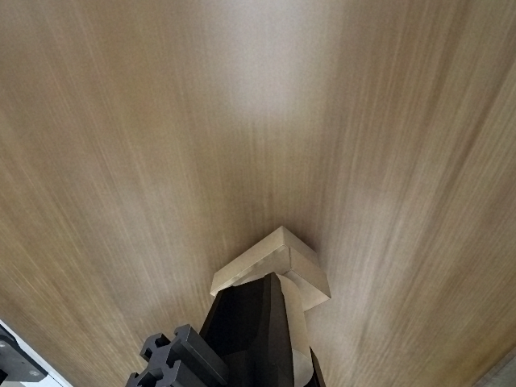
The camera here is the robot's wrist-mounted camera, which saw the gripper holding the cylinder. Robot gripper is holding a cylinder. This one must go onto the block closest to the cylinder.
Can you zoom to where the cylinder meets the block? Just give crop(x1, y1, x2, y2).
crop(170, 110, 430, 370)
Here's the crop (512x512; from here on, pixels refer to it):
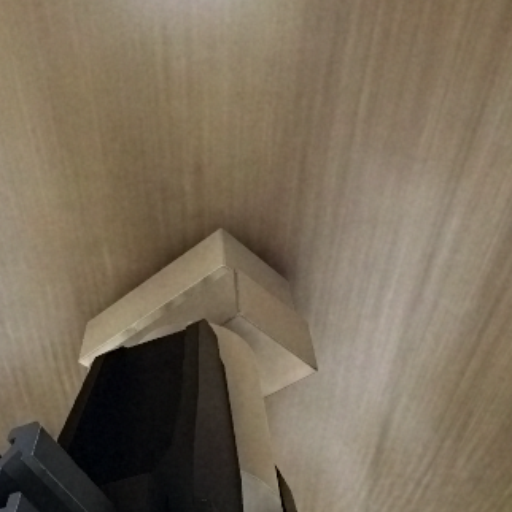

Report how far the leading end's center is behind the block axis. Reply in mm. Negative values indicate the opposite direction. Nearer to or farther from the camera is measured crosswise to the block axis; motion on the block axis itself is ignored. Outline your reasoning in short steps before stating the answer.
Leading end at (194, 367), block at (192, 392)
Gap along the axis ≈ 7.4 mm
Pushed straight on, it lands at (194, 339)
Its miss has a component of 52.6 px toward the viewer
Scale that way ≈ 2.41 px/mm
Offset = 52.6 / 2.41 = 21.8 mm
Answer: -21.8

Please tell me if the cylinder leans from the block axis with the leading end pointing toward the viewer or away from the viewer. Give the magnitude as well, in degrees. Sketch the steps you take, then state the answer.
If it were straight, the cylinder would be seen about 56° from end-on
It's seen about 49° from end-on
Its tail end leans 56 - 49 = 7° toward the viewer, so its leading end points away from the viewer
Answer: Away, 7°

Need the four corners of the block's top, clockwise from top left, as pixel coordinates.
(77, 411), (239, 312), (320, 371), (156, 452)

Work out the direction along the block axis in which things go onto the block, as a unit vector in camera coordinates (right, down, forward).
[0.04, -0.55, 0.83]

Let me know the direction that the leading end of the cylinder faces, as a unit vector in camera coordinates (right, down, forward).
[0.02, -0.45, 0.89]
